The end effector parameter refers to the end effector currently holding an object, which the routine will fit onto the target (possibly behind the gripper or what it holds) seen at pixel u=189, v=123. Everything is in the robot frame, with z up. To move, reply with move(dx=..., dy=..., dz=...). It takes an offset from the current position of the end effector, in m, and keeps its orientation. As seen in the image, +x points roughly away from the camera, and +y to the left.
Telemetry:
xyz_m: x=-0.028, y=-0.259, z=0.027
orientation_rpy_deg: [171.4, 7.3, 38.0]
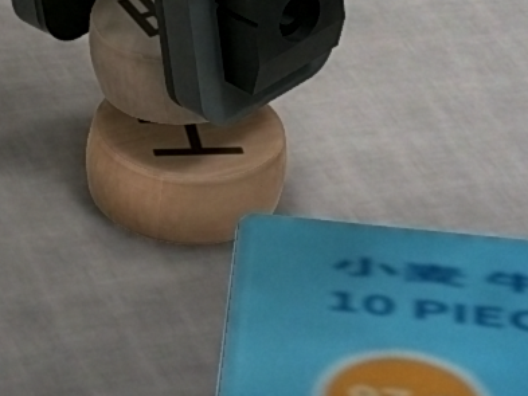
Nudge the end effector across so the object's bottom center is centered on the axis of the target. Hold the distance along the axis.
move(dx=-0.005, dy=0.001, dz=0.000)

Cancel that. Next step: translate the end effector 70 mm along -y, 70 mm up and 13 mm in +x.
move(dx=0.013, dy=-0.070, dz=0.070)
